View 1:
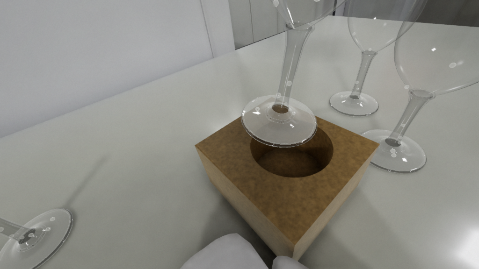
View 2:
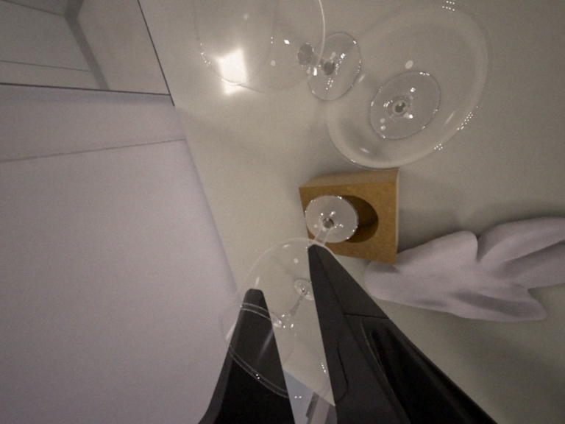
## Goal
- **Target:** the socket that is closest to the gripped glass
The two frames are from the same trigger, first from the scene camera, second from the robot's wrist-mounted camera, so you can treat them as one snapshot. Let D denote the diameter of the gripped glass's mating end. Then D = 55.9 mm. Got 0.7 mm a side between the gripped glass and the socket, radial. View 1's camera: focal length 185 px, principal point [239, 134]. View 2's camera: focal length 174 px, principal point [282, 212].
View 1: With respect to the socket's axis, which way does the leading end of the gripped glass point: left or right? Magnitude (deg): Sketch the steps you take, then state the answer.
Leading end at [278, 119]
50 mm back along its center line: [292, 53]
If it were straight, that would be at [278, 50]
The difference has a component of 14.5 px right
At about 1.84 px/mm, that's 14.5 / 1.84 = 7.9 mm
Its tail end leans asin(7.9 / 50) = 9° that way, so its leading end points left
Final answer: Left, 9 degrees

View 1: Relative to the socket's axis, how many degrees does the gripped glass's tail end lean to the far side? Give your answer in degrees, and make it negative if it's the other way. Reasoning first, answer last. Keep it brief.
If it were straight, the gripped glass would be seen about 51° from end-on
It's seen about 48° from end-on
Its tail end leans 51 - 48 = 3° to the near side, so its leading end points to the far side
Final answer: -3

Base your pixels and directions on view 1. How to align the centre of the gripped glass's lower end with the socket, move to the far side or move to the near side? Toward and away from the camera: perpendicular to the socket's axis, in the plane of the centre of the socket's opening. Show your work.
View 1: leading end at [278, 119], socket at [289, 143]
View 2: leading end at [329, 219], socket at [348, 220]
Let g be the gap along the axis, d the offset away from view 1's camera, and s the offset to the right in view 1
s ≈ -8.9 mm
In view 1 it looks 17.6 mm out along the axis: 0.7 g + 0.72 d + 0.03 s = 17.6
In view 2 it looks -16.9 mm across the axis (right is positive): -0.93 d + 0.38 s = -16.9
Solving: g = 10.6 mm, d = 14.5 mm
Final answer: Near side

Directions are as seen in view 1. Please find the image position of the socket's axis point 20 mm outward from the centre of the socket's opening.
[291, 122]

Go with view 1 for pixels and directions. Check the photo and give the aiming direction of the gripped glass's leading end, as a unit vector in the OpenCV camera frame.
[-0.01, 0.67, 0.74]

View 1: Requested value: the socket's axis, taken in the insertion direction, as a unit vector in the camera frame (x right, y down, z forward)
[0.14, 0.73, 0.67]

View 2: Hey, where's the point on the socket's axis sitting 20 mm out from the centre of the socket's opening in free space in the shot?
[343, 229]

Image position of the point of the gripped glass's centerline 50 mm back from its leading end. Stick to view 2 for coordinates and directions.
[318, 243]

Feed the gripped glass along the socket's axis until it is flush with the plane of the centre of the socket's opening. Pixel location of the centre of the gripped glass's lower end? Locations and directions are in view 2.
[333, 214]

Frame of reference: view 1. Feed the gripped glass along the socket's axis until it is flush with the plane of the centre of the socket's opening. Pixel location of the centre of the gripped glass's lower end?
[277, 130]

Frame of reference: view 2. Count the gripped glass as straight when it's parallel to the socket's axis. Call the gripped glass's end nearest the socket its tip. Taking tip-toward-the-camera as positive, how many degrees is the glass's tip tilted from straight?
-8 degrees

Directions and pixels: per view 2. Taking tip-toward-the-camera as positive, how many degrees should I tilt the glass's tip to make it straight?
8 degrees
